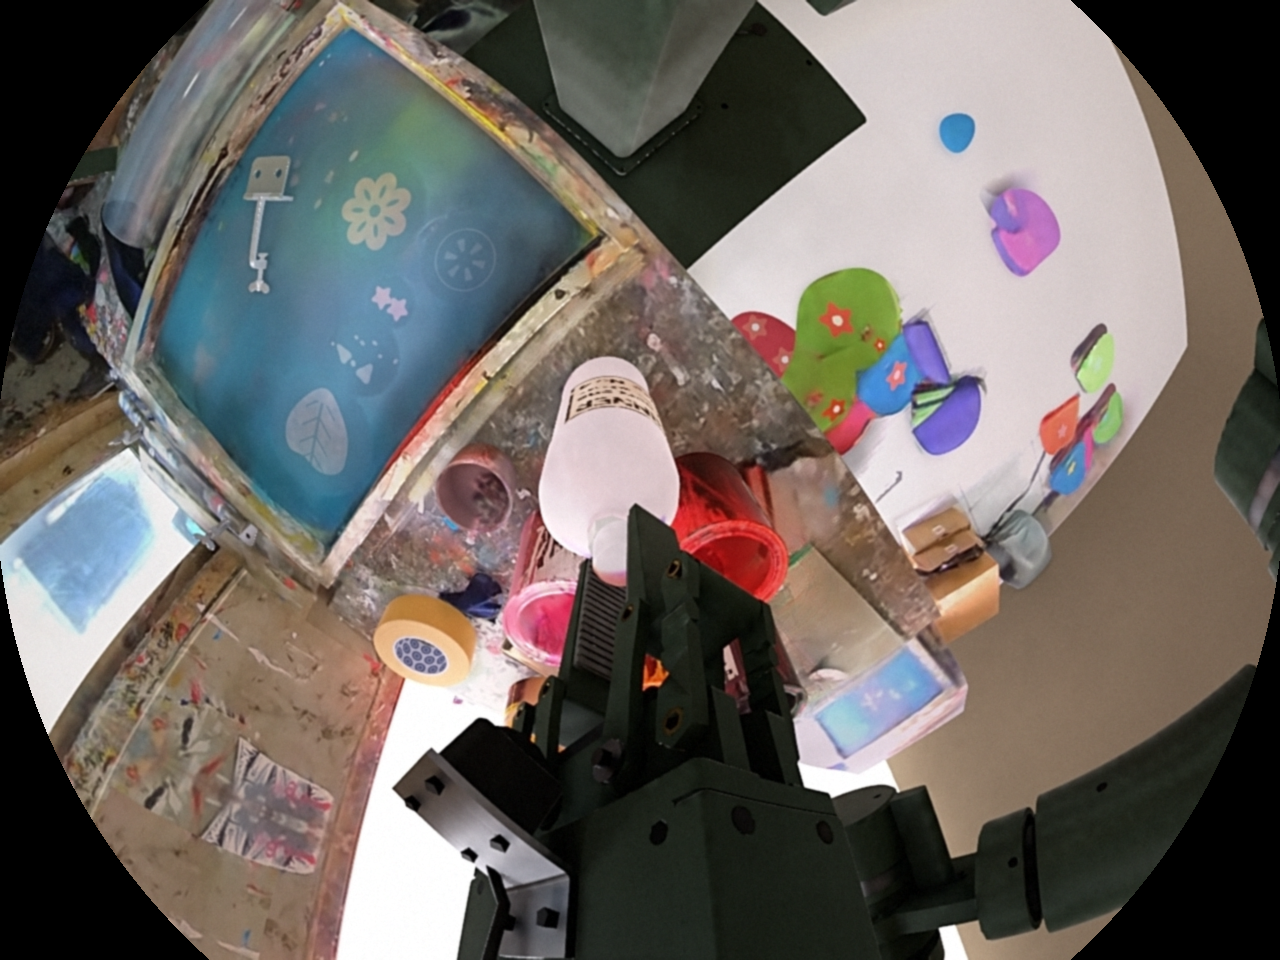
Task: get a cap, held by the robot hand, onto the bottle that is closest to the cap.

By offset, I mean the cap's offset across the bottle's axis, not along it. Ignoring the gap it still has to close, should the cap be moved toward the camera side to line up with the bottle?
No
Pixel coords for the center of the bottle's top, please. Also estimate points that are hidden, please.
(611, 548)
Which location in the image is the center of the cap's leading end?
(623, 544)
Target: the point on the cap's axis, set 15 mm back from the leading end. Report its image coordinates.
(624, 563)
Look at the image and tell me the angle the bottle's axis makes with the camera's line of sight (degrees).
36 degrees
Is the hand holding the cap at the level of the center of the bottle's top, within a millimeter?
no
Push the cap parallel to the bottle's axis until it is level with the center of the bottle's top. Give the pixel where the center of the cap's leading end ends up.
(622, 537)
